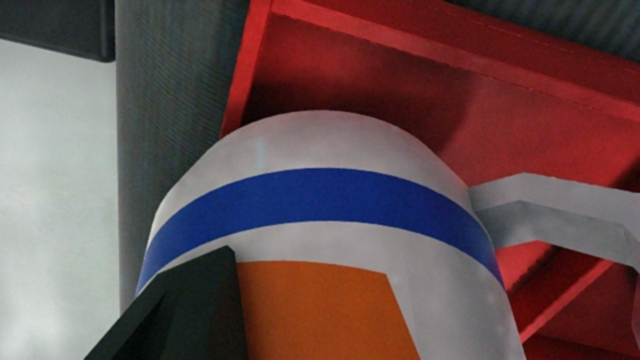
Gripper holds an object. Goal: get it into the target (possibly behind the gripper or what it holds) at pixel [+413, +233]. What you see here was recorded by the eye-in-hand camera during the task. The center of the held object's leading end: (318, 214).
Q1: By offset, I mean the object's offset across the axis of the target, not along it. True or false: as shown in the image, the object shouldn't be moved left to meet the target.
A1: True
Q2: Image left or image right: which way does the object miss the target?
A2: Image left
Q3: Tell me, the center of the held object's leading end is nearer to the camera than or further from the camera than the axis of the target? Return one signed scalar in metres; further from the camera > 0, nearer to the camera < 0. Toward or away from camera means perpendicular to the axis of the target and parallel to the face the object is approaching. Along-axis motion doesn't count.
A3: -0.0093
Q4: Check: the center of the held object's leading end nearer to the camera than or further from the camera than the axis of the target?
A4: Nearer
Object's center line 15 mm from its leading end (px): (319, 282)
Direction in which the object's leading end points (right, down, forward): [-0.02, -0.71, 0.71]
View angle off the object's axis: 48°
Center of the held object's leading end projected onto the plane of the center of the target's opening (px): (319, 199)
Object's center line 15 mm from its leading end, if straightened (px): (311, 282)
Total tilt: 5°
